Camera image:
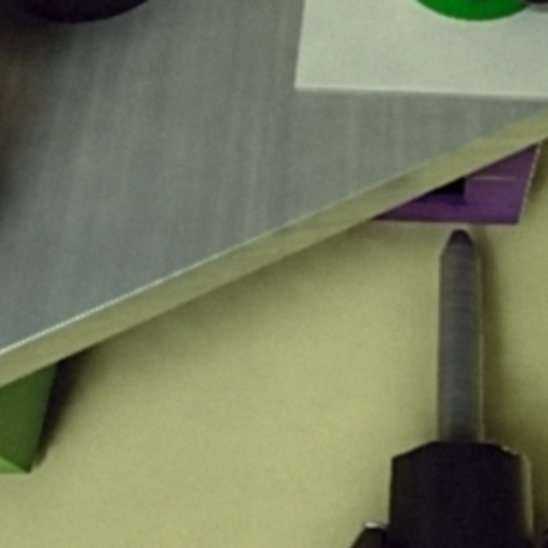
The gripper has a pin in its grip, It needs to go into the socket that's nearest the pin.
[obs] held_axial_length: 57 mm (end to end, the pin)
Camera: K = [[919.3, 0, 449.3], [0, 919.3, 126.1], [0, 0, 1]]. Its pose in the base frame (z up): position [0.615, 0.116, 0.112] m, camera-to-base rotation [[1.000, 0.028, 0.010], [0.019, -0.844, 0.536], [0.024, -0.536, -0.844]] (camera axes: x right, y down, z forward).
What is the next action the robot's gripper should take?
Swing the pin's tail end 9.7 degrees away from the camera, pivoting on its leading end. Move the pin 2.5 mm left and 1.8 mm towards the camera. Then slide it straight in.
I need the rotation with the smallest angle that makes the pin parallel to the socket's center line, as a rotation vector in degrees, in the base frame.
[10, 0, 0]
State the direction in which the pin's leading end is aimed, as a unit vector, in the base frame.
[-0.01, 0.99, -0.15]
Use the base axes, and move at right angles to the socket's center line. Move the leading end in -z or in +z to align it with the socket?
+z
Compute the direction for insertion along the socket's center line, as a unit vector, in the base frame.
[0.00, 1.00, 0.02]
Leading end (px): (459, 231)
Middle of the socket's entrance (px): (440, 188)
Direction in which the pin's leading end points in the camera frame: [0.01, -0.76, 0.66]
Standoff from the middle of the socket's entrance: 5.1 mm
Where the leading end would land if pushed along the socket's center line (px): (460, 195)
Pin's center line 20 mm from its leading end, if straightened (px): (457, 393)
